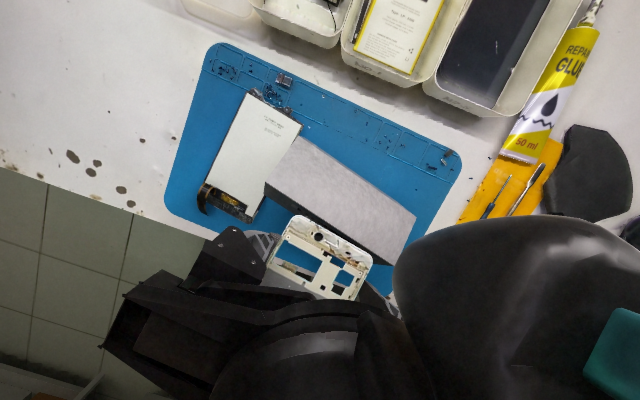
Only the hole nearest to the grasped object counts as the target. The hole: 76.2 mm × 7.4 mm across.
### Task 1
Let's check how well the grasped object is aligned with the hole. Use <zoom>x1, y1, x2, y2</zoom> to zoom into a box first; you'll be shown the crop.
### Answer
<zoom>280, 190, 430, 340</zoom>
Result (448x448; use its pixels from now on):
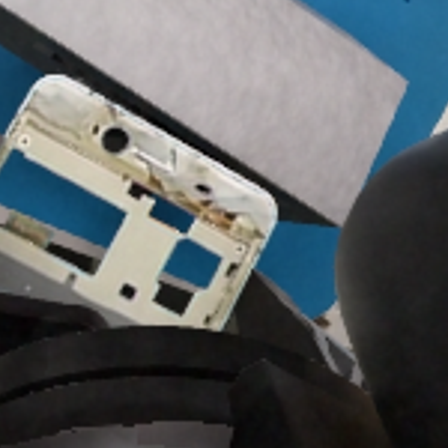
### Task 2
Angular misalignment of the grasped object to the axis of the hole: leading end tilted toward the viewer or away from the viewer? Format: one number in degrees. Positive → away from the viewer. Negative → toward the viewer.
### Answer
-9.0
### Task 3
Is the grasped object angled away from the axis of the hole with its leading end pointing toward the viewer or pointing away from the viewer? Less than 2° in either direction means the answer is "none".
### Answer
Toward
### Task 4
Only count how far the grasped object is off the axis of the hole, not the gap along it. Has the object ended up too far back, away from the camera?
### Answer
No
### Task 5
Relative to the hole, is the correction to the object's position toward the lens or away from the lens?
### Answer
Away from the lens
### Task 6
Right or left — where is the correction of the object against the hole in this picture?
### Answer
Left
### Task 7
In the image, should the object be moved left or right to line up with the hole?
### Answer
Left
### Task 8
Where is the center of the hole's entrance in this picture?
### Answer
(163, 127)
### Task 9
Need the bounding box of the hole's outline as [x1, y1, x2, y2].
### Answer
[50, 52, 275, 196]
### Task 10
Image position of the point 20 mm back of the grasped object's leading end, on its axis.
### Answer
(130, 201)
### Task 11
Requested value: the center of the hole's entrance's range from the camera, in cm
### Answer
20.7 cm
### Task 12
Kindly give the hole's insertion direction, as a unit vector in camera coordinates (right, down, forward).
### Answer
[0.50, -0.81, 0.31]
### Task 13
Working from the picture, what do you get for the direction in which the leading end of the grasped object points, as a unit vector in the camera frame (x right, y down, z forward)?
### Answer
[0.49, -0.86, 0.16]
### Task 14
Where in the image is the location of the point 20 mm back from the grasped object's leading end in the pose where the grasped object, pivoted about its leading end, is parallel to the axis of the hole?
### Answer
(130, 200)
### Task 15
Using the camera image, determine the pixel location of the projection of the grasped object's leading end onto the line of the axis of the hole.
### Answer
(155, 141)
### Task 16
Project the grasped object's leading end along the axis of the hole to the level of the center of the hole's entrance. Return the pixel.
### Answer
(175, 119)
